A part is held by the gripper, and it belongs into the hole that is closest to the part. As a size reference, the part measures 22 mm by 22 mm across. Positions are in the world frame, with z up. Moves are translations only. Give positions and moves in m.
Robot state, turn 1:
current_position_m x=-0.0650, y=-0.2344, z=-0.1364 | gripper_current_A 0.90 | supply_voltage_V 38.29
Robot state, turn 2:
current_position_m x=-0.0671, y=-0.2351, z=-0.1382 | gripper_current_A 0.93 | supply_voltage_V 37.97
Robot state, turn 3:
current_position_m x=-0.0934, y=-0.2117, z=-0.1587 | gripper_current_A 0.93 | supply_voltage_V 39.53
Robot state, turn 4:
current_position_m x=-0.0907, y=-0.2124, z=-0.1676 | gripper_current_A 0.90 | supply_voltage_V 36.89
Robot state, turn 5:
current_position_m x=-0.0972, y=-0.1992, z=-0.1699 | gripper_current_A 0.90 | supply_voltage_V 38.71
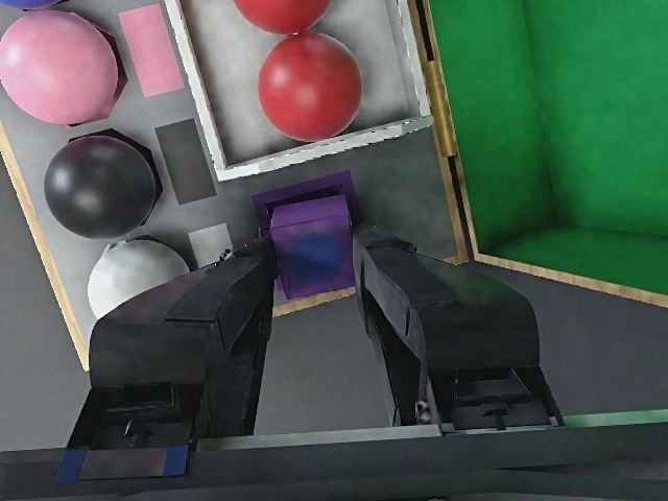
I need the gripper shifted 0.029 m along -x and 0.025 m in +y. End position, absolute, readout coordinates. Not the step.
x=-0.1262, y=-0.1742, z=-0.1699

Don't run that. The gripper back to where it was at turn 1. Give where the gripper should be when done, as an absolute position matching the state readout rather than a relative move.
x=-0.0650, y=-0.2344, z=-0.1364
